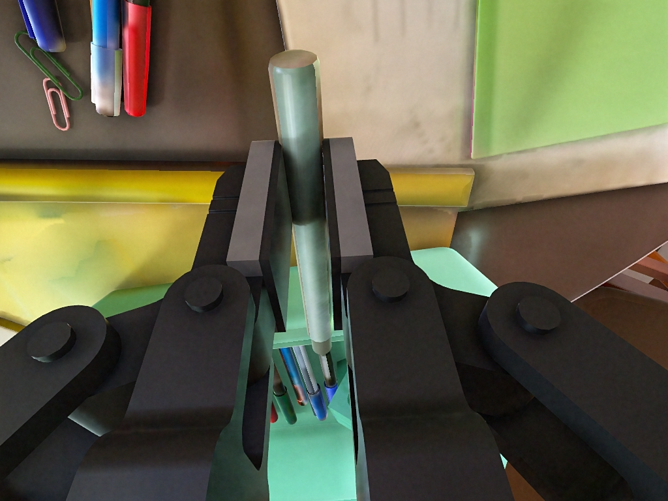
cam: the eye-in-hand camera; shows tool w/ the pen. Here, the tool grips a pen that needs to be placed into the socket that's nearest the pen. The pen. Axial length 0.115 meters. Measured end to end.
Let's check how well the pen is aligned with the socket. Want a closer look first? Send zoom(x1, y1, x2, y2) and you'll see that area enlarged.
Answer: zoom(250, 250, 440, 440)
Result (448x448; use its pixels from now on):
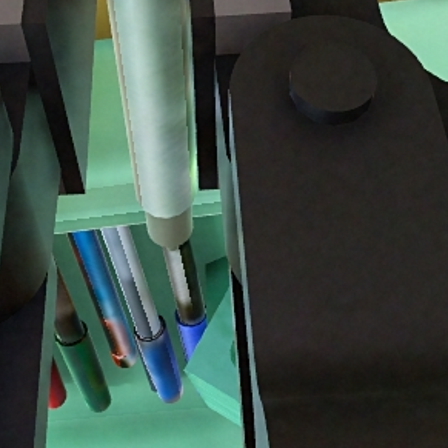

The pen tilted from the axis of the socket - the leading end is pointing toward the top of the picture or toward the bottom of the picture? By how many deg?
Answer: 7° down

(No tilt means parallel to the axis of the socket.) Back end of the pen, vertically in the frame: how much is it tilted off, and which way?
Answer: 7°, up

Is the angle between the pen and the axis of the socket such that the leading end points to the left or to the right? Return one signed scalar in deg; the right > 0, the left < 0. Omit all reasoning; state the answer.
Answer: -7

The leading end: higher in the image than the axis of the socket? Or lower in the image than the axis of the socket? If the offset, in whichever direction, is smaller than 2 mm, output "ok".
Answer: Lower

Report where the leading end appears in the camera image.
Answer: x=172, y=247

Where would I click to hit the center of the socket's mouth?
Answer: x=249, y=351

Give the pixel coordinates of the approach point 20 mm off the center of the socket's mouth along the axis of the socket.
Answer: x=241, y=330

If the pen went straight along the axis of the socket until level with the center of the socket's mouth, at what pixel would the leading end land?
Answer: x=230, y=367

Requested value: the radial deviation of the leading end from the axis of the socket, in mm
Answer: 6.1
